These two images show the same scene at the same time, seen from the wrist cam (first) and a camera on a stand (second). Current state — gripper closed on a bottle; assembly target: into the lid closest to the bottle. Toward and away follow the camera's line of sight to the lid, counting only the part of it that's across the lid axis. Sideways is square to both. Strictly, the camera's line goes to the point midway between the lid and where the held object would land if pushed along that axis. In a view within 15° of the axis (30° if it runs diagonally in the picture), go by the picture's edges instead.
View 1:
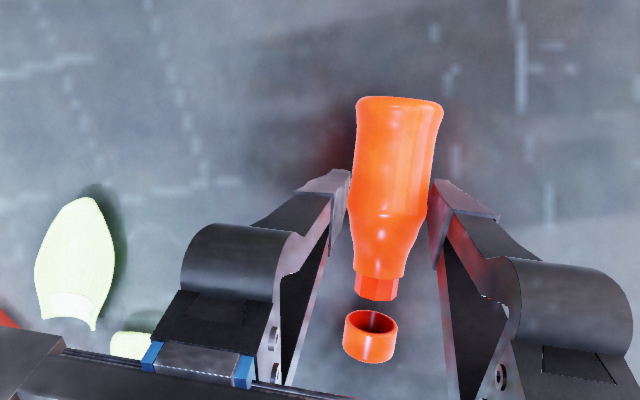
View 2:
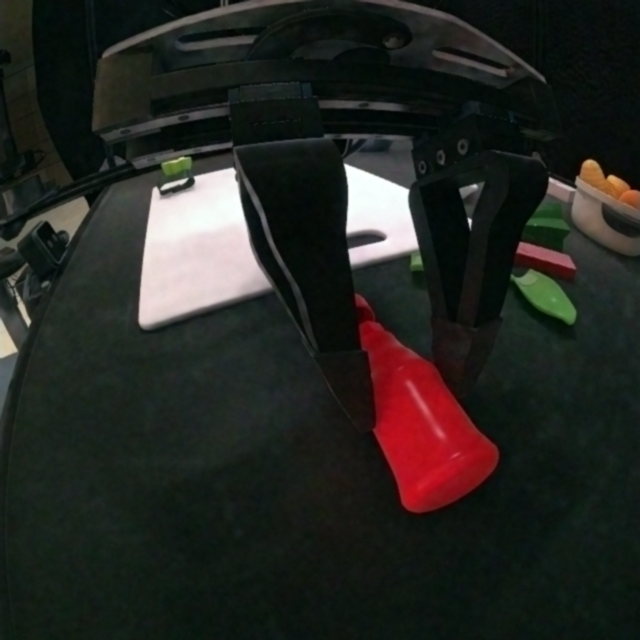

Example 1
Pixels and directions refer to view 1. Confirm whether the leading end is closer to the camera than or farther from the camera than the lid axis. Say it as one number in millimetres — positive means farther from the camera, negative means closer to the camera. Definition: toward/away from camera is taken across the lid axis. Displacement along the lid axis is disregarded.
-2.1

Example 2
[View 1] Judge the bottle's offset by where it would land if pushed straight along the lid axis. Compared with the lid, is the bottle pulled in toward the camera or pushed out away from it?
Pulled in

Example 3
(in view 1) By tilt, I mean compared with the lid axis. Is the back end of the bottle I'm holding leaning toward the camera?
No.

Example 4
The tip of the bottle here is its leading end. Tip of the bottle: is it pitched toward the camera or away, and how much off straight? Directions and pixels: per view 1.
Toward, 2°

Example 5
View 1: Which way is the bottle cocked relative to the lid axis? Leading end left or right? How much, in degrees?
Right, 1°
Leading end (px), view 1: (375, 293)
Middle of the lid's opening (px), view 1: (371, 321)
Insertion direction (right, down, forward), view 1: [-0.12, 0.97, 0.20]
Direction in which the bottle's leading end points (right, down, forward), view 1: [-0.10, 0.98, 0.17]
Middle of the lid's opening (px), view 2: (354, 324)
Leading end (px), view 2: (365, 336)
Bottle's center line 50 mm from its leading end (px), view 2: (423, 431)
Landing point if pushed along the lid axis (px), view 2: (355, 320)
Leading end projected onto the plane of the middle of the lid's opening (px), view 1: (370, 324)
